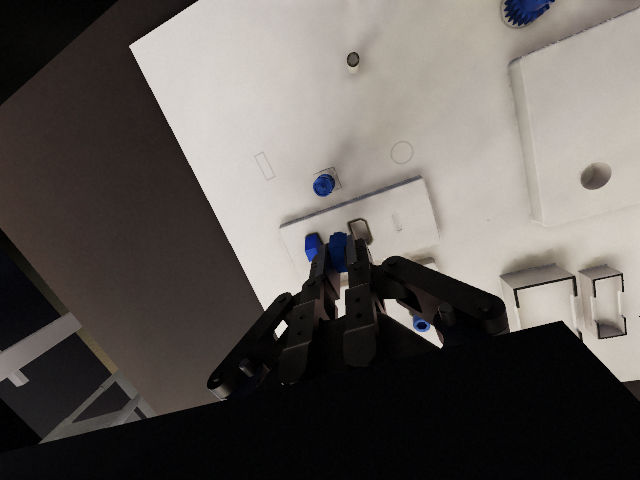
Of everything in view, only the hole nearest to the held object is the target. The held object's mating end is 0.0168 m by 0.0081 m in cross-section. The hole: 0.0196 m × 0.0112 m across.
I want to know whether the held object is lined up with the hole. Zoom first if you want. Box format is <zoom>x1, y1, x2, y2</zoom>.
<zoom>290, 180, 390, 280</zoom>
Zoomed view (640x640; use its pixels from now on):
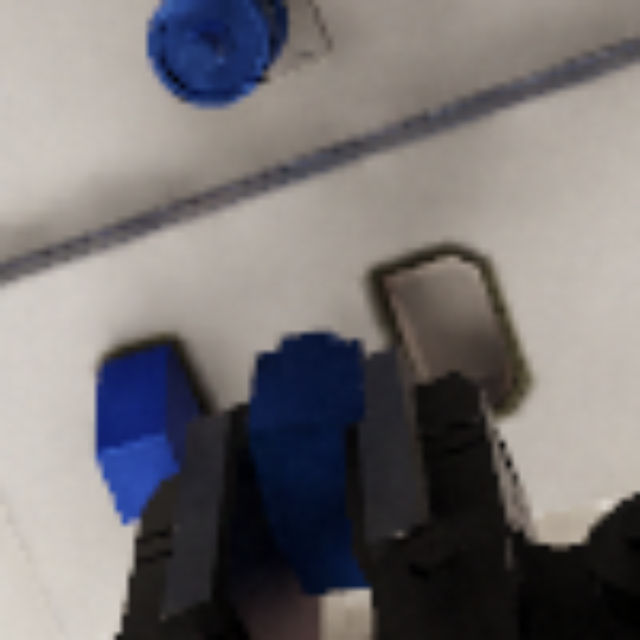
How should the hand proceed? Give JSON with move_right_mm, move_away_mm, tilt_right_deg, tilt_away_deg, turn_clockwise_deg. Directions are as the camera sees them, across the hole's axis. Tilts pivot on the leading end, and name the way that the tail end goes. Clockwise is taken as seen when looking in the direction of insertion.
{"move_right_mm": 14.0, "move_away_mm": -4.7, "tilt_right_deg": -5, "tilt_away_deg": -6, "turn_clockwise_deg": -10}
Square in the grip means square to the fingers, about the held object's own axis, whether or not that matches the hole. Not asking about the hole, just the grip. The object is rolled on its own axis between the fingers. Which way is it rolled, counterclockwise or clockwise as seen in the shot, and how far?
Clockwise, 12.8°
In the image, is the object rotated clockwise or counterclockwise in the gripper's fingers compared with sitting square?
clockwise
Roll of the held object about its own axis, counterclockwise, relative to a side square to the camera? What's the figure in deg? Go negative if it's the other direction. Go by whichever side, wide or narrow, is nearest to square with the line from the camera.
10.5
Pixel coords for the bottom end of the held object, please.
(325, 394)
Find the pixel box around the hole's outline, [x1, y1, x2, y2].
[381, 259, 515, 421]
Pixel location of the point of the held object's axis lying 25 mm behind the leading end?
(324, 506)
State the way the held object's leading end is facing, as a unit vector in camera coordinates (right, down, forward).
[0.07, -0.46, 0.89]
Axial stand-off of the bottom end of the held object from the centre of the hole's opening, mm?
11.5 mm
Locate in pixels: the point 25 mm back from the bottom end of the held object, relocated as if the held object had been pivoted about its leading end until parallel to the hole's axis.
(307, 480)
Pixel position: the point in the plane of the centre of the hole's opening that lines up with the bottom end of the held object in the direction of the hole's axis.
(332, 361)
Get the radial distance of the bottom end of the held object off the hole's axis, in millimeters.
14.7 mm
